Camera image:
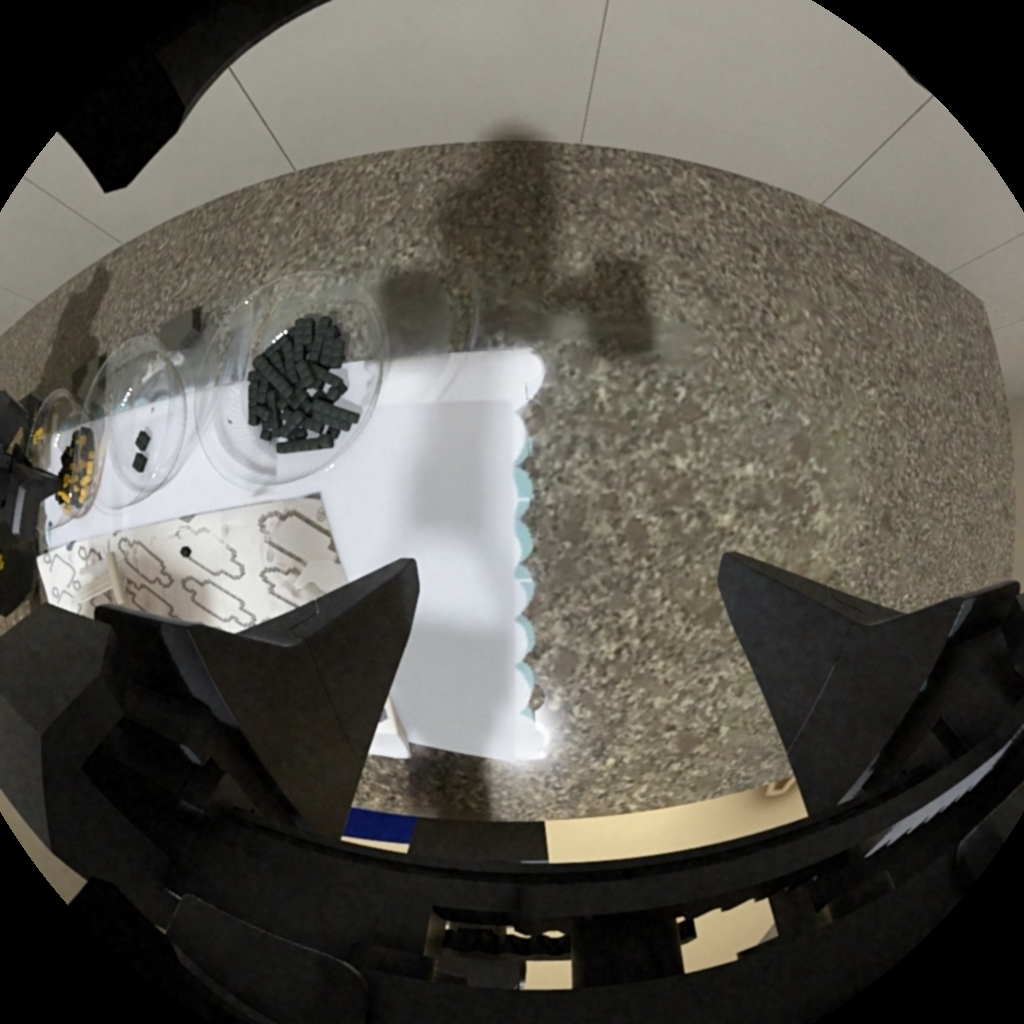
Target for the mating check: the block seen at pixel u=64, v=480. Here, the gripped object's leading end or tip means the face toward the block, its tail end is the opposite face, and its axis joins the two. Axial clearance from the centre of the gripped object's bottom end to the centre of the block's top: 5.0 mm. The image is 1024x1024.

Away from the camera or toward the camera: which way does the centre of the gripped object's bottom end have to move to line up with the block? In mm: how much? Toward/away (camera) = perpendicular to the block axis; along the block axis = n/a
Can't tell exactly from this view: probably between 5.0 mm toward and 9.0 mm away. I'd look again from closer, or from another side.
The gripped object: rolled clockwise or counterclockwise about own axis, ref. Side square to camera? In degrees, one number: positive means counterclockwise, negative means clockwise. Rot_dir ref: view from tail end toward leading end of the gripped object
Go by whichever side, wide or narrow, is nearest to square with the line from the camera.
-1.5
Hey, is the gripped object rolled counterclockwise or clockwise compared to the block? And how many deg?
19.9° counterclockwise
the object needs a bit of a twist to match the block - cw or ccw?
cw
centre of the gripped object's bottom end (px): [62, 481]
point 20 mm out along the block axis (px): [51, 480]
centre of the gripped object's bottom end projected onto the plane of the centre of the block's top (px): [65, 481]
